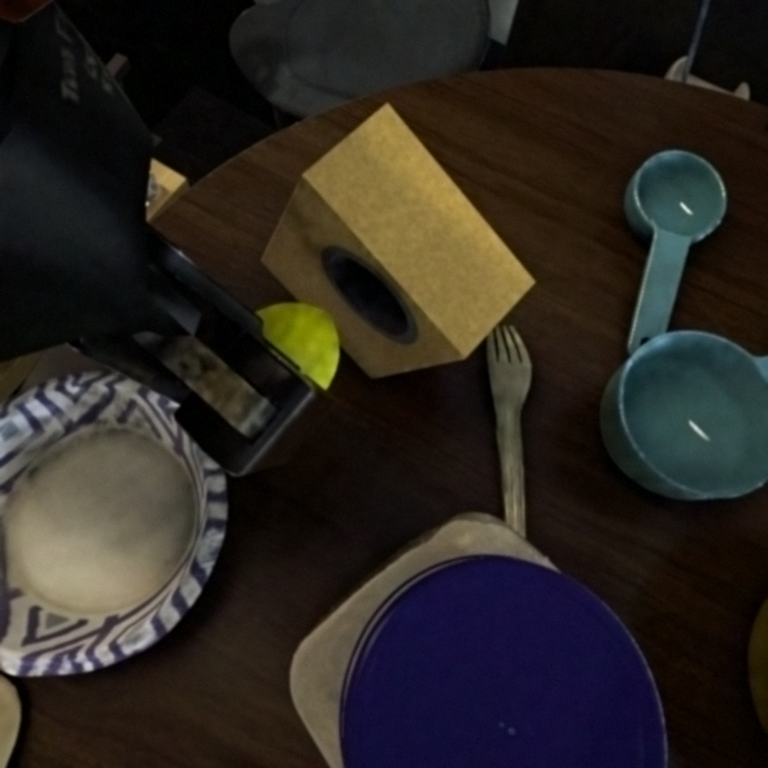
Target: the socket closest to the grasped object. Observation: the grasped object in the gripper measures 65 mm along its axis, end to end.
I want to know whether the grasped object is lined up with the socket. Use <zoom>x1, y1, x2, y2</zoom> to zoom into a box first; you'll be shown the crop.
<zoom>230, 160, 450, 380</zoom>
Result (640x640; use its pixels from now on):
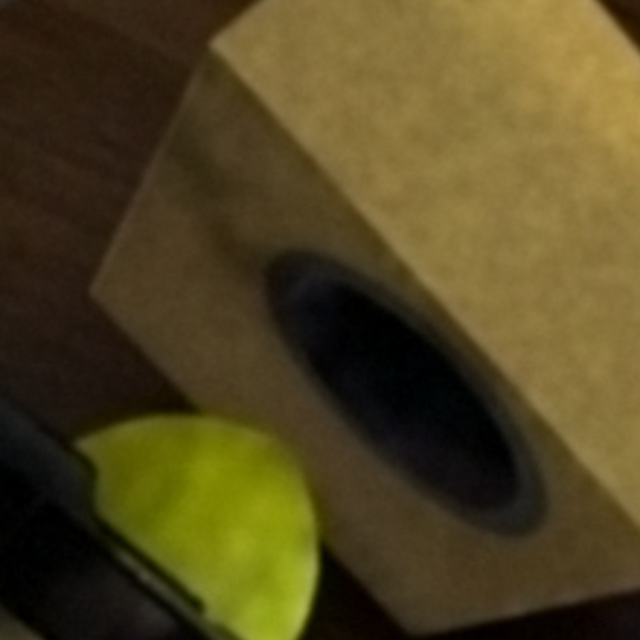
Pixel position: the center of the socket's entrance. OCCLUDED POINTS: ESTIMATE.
[402, 399]
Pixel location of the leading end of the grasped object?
[285, 447]
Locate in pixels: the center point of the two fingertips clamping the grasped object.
[114, 634]
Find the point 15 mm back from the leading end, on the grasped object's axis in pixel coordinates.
[216, 516]
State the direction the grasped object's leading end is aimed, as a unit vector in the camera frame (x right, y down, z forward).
[0.66, -0.71, 0.26]
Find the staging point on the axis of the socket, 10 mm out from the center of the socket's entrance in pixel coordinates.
[358, 441]
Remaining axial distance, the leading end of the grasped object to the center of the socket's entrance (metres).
0.0208 m
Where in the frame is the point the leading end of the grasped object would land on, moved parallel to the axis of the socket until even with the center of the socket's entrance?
[378, 359]
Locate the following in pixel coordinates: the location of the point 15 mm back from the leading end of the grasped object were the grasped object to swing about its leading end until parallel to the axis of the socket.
[215, 514]
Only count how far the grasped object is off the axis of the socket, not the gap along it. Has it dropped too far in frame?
No
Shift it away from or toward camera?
Away
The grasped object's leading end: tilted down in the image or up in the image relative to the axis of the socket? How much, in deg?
1 degree up
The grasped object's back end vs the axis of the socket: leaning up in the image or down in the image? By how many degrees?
1 degree down
